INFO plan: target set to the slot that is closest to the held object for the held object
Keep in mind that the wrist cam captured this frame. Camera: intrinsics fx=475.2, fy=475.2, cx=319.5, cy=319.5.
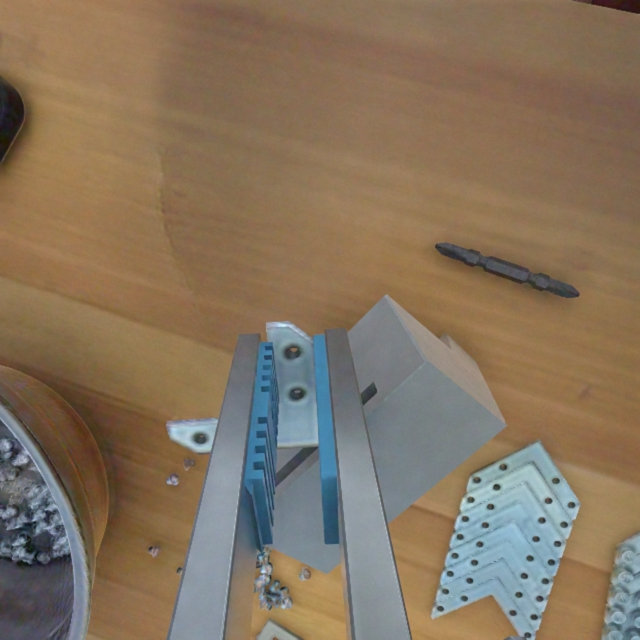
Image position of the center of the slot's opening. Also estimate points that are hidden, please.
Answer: (317, 441)
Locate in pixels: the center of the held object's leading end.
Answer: (323, 444)
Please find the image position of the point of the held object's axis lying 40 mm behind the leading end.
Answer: (216, 379)
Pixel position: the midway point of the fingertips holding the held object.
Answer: (295, 367)
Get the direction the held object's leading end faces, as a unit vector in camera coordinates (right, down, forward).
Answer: [0.73, 0.55, 0.40]
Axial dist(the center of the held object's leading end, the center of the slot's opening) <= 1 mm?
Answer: Yes
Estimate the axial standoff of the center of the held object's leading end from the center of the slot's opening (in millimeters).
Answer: 0.6 mm
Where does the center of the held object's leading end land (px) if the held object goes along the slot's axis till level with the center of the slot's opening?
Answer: (324, 445)
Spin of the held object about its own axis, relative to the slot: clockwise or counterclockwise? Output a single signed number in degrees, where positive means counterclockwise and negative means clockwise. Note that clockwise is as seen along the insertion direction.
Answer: -7
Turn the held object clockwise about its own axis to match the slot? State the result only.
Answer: No
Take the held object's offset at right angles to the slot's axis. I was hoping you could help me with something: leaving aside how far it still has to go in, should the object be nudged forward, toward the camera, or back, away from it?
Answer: back
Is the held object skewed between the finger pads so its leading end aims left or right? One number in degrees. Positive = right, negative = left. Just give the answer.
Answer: 45
